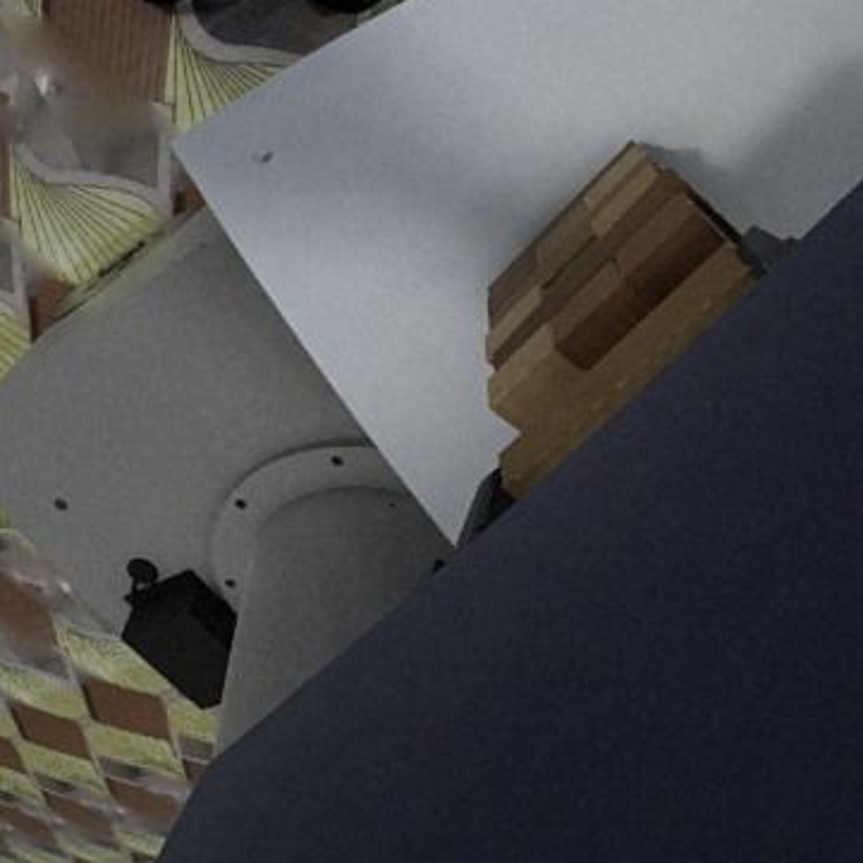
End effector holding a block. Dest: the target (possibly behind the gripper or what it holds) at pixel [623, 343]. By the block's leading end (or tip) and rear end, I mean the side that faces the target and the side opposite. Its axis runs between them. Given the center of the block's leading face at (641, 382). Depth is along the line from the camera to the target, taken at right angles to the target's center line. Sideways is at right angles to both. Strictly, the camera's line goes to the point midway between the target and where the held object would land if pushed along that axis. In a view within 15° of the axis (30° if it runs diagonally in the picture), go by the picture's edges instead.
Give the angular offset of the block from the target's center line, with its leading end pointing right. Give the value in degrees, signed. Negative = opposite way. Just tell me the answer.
0
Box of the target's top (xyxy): [552, 277, 691, 403]
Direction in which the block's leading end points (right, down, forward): [-0.13, -0.47, 0.87]
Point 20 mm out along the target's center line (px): (641, 388)
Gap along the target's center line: 15.3 mm
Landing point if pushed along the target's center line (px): (627, 348)
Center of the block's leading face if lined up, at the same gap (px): (636, 377)
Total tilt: 1°
